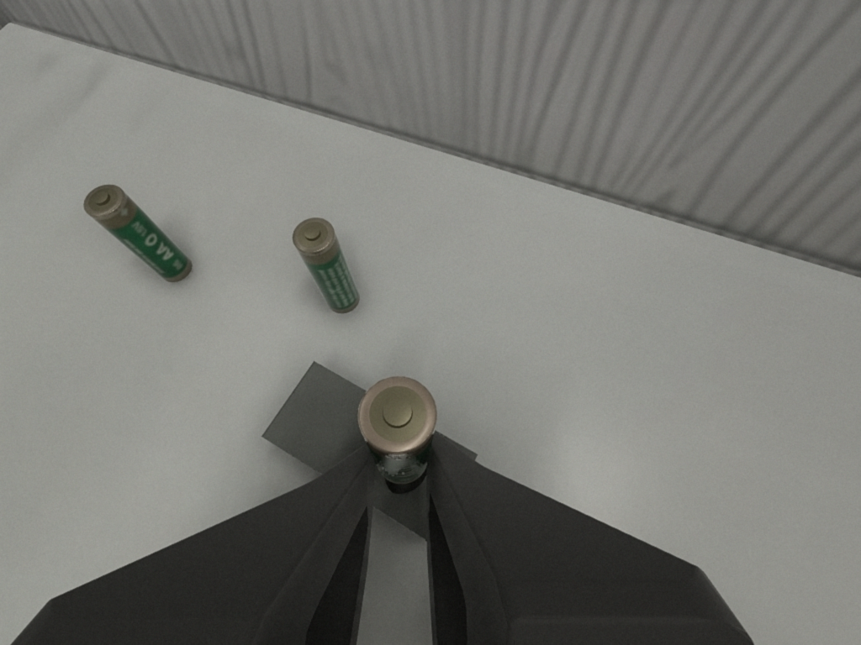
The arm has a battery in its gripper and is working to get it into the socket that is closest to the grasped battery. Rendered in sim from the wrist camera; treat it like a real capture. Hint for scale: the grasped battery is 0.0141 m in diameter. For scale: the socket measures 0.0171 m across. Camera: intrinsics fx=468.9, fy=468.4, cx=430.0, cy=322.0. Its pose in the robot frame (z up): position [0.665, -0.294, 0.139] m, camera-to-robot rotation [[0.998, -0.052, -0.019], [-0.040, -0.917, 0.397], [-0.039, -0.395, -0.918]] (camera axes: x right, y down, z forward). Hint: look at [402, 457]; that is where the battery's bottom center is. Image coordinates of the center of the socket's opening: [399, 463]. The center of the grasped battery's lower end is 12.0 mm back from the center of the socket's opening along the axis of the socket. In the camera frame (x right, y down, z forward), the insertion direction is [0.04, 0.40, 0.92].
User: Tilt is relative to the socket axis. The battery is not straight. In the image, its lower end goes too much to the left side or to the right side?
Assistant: left
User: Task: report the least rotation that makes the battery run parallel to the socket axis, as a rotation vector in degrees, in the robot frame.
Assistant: [1, -4, 0]
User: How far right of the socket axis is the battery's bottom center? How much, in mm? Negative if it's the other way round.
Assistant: 1.8
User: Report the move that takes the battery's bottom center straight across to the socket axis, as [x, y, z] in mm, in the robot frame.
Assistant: [-1.8, -0.1, 0.0]
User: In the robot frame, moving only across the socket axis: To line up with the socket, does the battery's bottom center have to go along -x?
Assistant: yes
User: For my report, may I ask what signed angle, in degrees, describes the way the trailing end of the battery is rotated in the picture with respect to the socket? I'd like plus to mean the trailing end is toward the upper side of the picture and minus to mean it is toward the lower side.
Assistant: +2°
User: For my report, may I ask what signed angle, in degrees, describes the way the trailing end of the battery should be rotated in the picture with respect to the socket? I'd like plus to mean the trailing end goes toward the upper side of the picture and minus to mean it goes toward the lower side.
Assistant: -2°
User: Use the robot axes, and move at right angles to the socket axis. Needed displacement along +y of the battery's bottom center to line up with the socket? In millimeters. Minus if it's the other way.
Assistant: -0.1
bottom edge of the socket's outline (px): [399, 493]
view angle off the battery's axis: 9 degrees
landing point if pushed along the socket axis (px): [405, 462]
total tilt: 5 degrees
